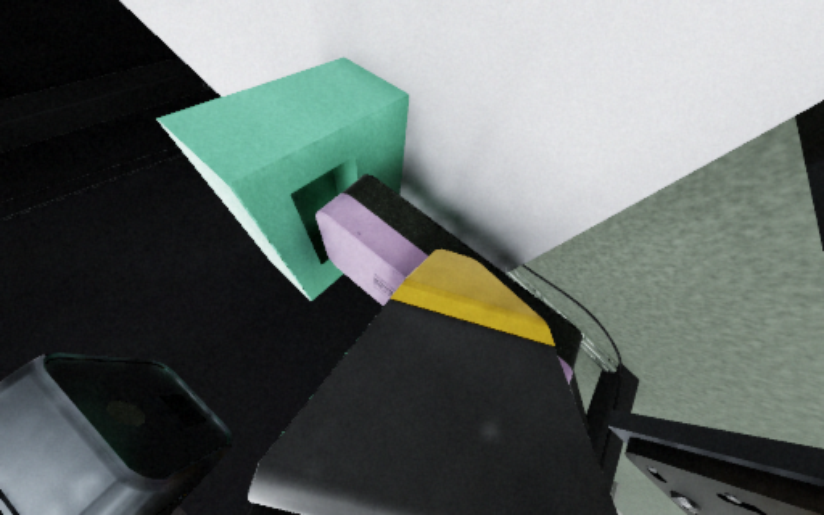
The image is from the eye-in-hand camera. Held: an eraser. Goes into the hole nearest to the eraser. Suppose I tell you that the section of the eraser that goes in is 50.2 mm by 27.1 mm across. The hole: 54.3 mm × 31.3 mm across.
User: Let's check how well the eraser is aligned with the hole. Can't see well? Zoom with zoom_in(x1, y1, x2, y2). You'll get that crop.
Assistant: zoom_in(210, 70, 430, 290)
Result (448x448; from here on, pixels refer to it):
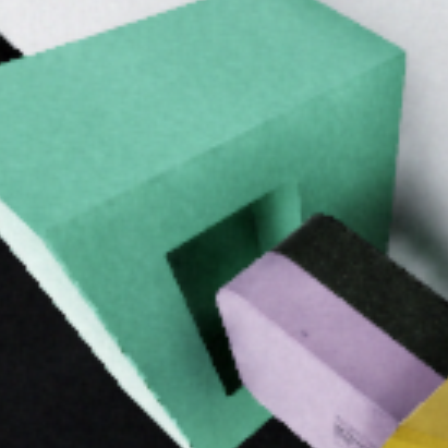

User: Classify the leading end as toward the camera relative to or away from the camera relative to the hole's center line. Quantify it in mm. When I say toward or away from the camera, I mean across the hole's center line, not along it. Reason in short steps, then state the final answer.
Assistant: Leading end at (269, 303), hole at (257, 302)
Gap along the axis ≈ 2.4 mm
Pushed straight in, it lands at (262, 297)
Its miss has a component of 0.1 px away from the camera
Scale that way ≈ 2.46 px/mm
Offset = 0.1 / 2.46 = 0.0 mm
So: 0.0 mm

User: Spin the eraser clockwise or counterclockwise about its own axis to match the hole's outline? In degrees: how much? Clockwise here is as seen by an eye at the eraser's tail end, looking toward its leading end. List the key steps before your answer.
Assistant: Across its leading end, its midline runs from (224, 339) to (308, 271)
Matched to the hole, that would run from (224, 338) to (308, 271)
So it's rolled about 1° counterclockwise
So: Clockwise, 1°

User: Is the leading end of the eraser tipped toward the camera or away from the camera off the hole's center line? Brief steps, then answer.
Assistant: If it were straight, the eraser would be seen about 57° from end-on
It's seen about 64° from end-on
Its tail end leans 64 - 57 = 7° away from the camera, so its leading end points toward the camera
So: Toward

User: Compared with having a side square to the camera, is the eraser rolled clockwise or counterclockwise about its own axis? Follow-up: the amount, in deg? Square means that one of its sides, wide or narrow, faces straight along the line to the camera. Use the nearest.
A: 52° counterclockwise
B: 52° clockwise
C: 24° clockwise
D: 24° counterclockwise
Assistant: C

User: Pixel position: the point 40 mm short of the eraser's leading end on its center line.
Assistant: (400, 407)

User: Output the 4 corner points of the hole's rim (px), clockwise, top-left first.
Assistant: (163, 252), (296, 175), (312, 331), (228, 398)

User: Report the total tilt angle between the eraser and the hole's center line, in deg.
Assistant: 6°
